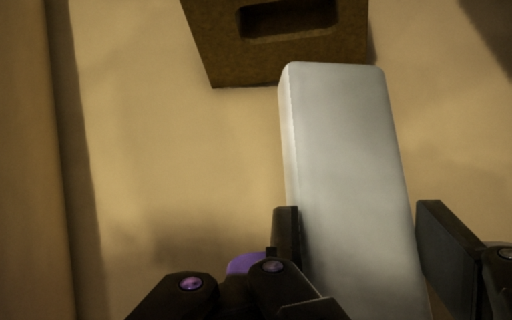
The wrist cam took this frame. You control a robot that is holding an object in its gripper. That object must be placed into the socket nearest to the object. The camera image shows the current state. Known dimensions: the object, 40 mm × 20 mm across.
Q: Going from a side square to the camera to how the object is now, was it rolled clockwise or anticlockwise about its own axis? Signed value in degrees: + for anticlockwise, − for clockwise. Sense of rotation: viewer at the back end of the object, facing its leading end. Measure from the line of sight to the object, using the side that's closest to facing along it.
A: -19.9

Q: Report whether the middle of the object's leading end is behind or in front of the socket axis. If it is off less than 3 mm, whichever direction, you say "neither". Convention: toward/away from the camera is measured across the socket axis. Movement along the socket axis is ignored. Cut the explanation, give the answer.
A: neither

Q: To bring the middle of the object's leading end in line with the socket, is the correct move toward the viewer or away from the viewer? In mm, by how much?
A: Away, 0.7 mm

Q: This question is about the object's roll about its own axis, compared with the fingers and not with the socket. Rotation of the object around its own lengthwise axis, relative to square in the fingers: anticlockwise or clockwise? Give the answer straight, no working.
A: Clockwise

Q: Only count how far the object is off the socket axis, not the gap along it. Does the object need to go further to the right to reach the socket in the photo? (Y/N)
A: N

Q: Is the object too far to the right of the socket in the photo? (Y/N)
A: Y

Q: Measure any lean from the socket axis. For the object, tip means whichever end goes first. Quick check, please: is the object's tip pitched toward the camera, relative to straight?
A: Yes

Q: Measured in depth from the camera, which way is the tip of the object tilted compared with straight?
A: Toward the camera

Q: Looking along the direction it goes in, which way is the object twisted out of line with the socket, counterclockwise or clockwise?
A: It's twisted 17.0° clockwise out of line.
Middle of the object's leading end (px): (329, 73)
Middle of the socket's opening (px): (287, 20)
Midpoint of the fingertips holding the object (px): (355, 228)
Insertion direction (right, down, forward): [-0.03, -0.86, 0.50]
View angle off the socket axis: 45.1°
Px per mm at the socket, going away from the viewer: 1.7
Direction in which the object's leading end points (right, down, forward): [-0.05, -0.89, 0.45]
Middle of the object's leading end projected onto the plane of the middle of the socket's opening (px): (321, 14)
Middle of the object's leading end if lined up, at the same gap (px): (293, 79)
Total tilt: 3.7°
